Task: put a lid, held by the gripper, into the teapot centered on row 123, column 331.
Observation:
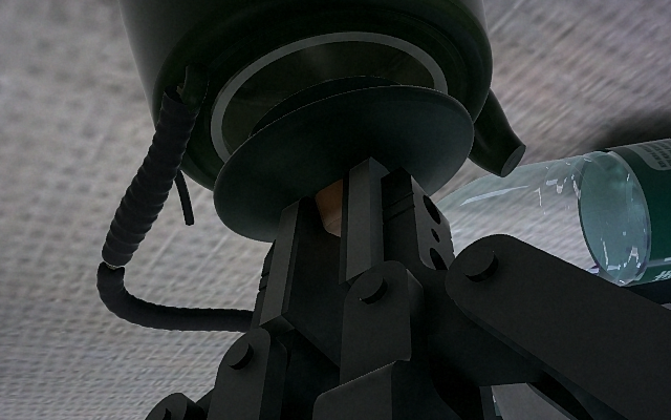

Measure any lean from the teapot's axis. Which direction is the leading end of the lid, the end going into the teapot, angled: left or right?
left

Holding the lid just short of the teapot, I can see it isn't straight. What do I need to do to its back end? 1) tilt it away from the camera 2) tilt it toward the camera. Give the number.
2

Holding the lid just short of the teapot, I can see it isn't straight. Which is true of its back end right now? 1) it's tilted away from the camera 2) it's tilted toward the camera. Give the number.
1

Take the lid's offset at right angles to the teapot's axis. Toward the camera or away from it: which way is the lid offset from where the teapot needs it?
Toward

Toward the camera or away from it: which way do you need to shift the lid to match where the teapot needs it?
Away

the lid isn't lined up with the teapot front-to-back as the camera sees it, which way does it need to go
back, away from the camera
